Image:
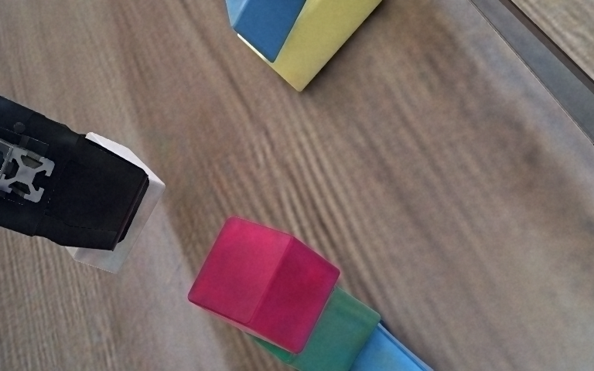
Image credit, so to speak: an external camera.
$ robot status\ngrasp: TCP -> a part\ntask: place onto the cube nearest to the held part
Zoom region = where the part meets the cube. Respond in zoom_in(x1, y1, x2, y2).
zoom_in(0, 11, 360, 371)
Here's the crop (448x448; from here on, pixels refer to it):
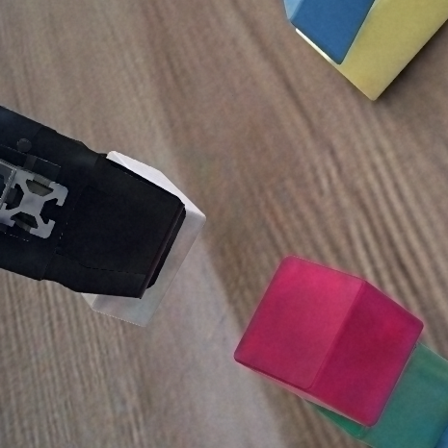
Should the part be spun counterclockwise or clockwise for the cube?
Counterclockwise
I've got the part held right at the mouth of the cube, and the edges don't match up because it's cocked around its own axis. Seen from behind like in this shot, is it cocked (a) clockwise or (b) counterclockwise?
a
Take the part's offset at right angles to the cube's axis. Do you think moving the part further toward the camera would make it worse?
No
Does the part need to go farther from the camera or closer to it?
Closer to the camera, by 17.6 mm.
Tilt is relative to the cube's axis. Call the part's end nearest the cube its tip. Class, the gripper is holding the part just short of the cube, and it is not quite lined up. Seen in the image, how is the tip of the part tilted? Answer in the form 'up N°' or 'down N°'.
up 8°
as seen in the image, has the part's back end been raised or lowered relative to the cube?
it's been lowered.
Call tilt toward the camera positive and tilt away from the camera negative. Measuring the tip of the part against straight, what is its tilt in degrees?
+8°
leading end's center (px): (155, 247)
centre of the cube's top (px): (294, 319)
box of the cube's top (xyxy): [228, 250, 364, 394]
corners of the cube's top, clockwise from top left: (283, 250), (364, 278), (307, 394), (228, 357)
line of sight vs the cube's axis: 45°
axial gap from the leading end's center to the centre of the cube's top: 34.4 mm
